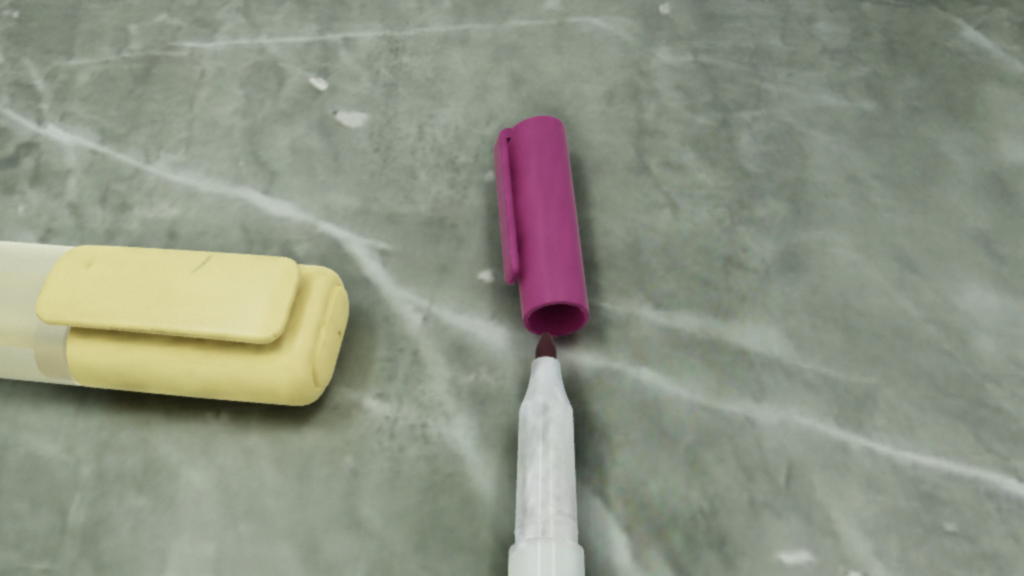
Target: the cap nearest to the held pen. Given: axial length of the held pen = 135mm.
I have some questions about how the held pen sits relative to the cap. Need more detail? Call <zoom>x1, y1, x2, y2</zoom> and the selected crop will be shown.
<zoom>350, 230, 670, 550</zoom>
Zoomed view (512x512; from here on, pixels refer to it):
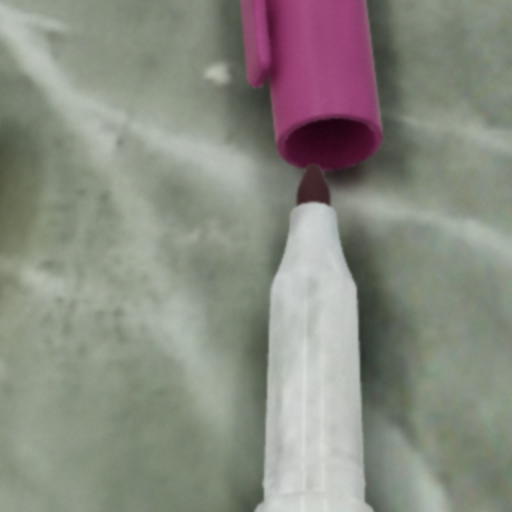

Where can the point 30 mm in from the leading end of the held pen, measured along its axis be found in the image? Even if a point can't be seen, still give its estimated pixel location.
(314, 456)

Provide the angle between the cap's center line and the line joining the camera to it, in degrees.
58°

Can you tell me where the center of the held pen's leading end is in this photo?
(313, 165)

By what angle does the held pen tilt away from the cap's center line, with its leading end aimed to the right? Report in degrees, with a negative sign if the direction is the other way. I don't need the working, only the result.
5

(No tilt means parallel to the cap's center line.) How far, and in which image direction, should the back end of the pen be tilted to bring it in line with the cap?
5° to the right

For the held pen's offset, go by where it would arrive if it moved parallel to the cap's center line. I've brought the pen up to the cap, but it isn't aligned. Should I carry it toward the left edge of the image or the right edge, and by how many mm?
The right edge, 1.9 mm

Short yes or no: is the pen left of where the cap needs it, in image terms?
Yes

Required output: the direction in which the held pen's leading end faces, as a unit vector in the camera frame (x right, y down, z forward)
[0.02, -0.79, 0.61]

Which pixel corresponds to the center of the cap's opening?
(329, 143)

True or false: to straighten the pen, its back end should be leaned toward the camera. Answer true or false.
false

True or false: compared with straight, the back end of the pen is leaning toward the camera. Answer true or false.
true

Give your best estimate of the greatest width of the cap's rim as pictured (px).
92 px

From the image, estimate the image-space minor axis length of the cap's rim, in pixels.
49 px

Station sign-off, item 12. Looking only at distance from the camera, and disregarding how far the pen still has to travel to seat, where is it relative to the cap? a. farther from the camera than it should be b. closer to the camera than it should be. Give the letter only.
b

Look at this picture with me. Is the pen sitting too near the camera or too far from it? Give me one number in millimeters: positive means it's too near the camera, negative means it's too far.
+3.5 mm

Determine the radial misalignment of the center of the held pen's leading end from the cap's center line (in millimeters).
4.0 mm
